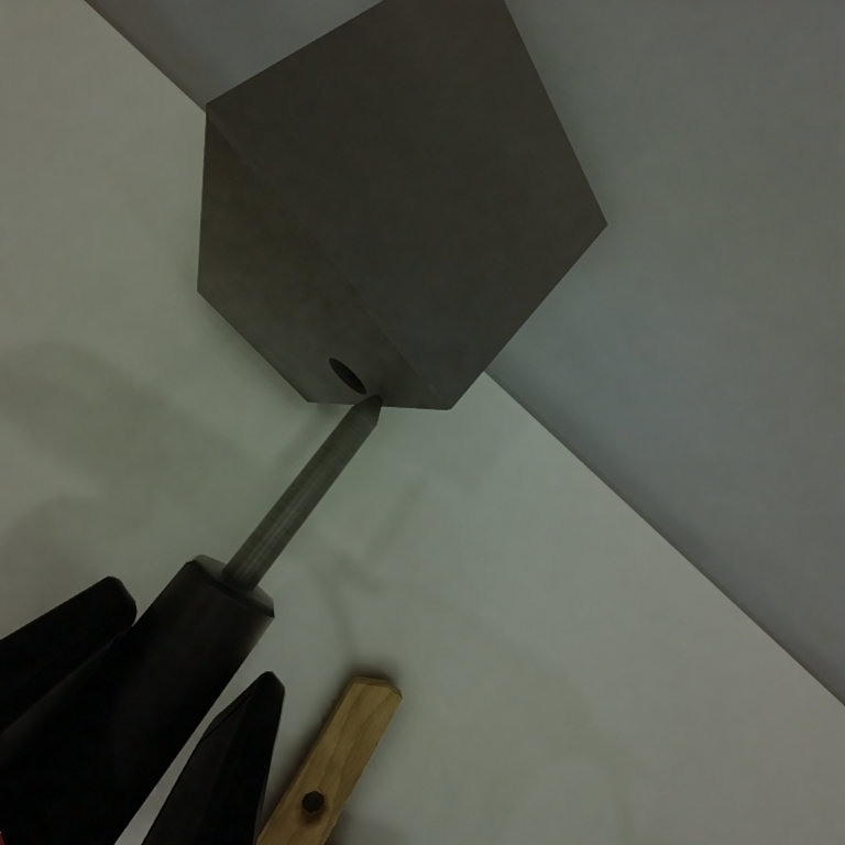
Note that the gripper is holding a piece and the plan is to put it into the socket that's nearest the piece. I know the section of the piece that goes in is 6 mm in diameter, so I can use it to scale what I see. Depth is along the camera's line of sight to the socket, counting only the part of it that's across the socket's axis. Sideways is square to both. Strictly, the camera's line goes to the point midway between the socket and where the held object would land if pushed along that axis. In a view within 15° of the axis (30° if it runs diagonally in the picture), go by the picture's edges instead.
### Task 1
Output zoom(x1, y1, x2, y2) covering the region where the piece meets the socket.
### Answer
zoom(210, 280, 500, 570)
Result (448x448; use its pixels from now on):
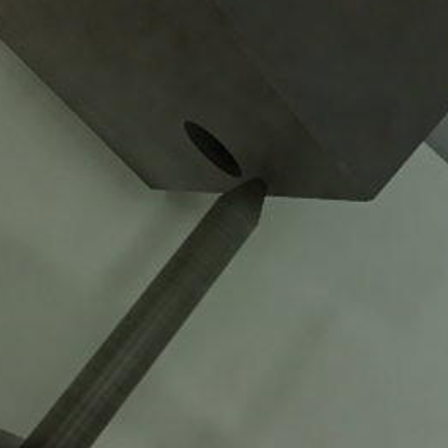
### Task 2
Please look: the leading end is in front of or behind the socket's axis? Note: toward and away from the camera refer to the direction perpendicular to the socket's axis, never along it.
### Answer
In front
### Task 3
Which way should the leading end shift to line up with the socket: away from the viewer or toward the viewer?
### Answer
Away
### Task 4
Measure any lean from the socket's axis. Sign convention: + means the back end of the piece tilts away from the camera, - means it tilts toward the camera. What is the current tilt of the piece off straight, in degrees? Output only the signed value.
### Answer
-3.2
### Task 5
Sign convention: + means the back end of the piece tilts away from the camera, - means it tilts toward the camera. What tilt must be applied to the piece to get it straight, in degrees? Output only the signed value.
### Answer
+3.2
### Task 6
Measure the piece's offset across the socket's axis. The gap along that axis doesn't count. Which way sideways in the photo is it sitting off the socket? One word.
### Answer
right
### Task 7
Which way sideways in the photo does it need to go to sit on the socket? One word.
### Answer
left
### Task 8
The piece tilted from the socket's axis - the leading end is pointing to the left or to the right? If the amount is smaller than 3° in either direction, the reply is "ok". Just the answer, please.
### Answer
Left
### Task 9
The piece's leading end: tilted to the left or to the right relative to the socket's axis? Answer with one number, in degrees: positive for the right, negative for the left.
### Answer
-5.2
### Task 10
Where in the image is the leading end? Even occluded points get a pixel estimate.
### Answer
(261,181)
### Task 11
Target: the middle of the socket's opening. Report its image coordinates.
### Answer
(212,150)
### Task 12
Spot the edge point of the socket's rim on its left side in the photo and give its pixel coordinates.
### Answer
(184,122)
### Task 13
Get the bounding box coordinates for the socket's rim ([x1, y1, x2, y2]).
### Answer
[184, 121, 241, 177]
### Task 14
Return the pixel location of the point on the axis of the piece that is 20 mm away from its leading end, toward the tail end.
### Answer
(162,308)
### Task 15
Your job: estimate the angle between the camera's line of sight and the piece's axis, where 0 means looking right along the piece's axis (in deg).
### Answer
70.3
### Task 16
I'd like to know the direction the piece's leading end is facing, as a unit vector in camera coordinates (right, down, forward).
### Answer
[0.54, -0.77, 0.35]
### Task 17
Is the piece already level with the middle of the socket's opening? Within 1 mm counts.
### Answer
Yes
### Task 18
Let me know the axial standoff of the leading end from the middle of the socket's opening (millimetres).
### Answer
0.4
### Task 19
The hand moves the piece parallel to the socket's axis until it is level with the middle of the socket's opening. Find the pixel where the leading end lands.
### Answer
(264,178)
